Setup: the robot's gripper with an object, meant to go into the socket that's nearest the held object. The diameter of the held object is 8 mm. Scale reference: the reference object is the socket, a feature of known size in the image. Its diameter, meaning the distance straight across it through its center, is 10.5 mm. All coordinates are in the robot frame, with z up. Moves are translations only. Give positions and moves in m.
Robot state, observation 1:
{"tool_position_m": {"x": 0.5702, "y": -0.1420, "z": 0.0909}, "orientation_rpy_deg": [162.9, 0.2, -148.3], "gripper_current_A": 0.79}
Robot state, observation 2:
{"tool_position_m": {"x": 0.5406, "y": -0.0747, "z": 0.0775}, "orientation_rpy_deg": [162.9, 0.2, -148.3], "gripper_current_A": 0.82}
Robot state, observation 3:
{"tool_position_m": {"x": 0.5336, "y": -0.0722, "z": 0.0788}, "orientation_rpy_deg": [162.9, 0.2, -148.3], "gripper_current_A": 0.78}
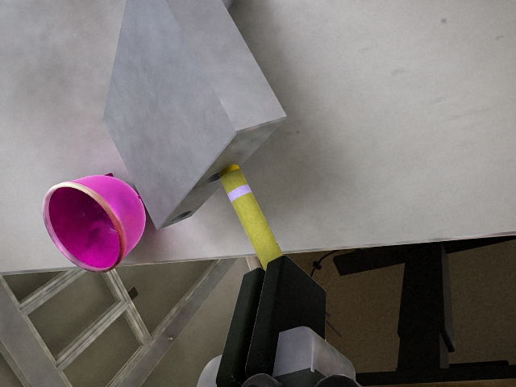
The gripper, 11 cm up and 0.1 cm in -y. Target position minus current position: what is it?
{"x": 0.0000, "y": -0.0010, "z": 0.1100}
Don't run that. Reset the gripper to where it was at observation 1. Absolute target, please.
{"x": 0.5702, "y": -0.1420, "z": 0.0909}
